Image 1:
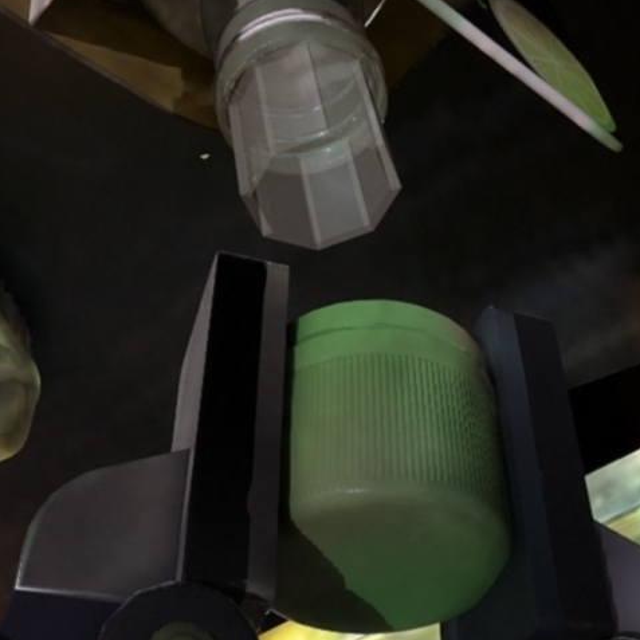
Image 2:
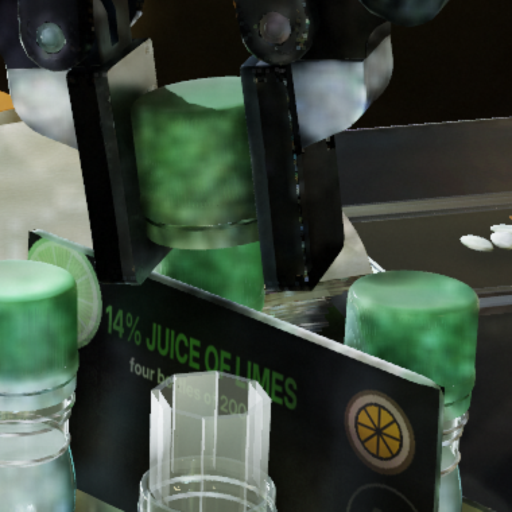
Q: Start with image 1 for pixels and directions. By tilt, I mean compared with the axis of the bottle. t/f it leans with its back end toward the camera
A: true
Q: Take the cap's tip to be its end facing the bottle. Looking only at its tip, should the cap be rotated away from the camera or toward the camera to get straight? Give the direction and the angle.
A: Toward the camera, 3°
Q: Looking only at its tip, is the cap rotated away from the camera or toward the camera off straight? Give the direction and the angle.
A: Away from the camera, 3°
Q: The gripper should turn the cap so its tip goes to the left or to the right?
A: So the tip goes to the left.
